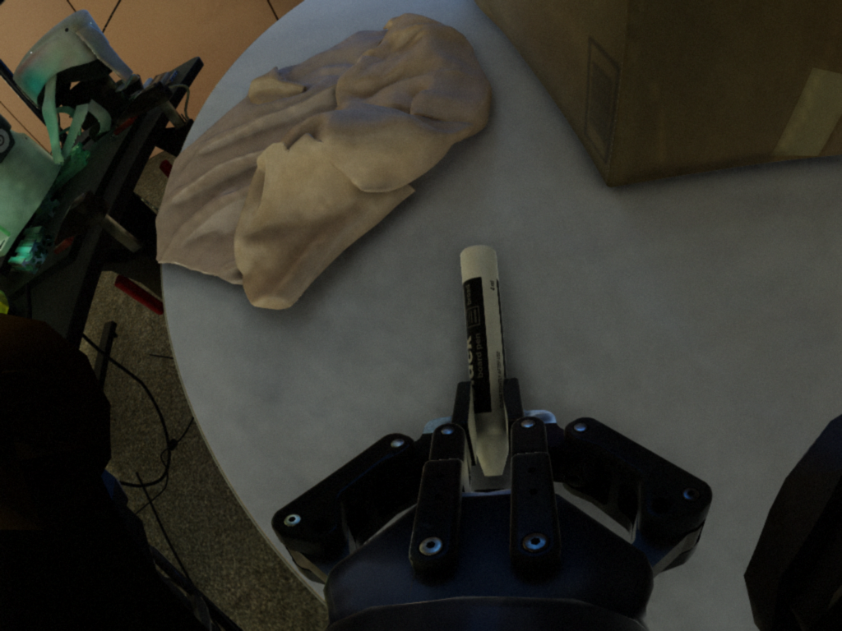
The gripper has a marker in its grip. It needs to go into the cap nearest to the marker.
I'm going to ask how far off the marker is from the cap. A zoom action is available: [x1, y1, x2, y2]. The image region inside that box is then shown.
[420, 370, 570, 520]
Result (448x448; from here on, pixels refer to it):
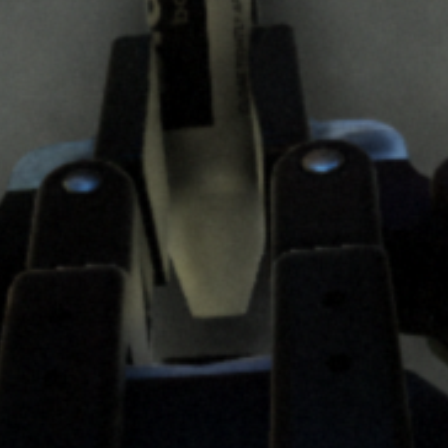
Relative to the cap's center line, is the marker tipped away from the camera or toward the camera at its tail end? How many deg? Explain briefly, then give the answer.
Leading end at [219, 314]
30 mm back along its center line: [209, 121]
If it were straight, that would be at [211, 125]
The difference has a component of 6.1 px toward the camera
At about 1.4 px/mm, that's 6.1 / 1.4 = 4.4 mm
Its tail end leans asin(4.4 / 30) = 8° that way, so its leading end points away from the camera
Final answer: toward, 8°
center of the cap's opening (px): [208, 359]
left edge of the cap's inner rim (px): [160, 361]
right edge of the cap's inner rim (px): [256, 356]
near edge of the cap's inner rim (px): [208, 357]
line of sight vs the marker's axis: 85°
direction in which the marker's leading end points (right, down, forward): [0.03, 0.95, -0.32]
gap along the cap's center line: 6.8 mm
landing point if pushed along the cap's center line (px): [220, 358]
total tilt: 8°
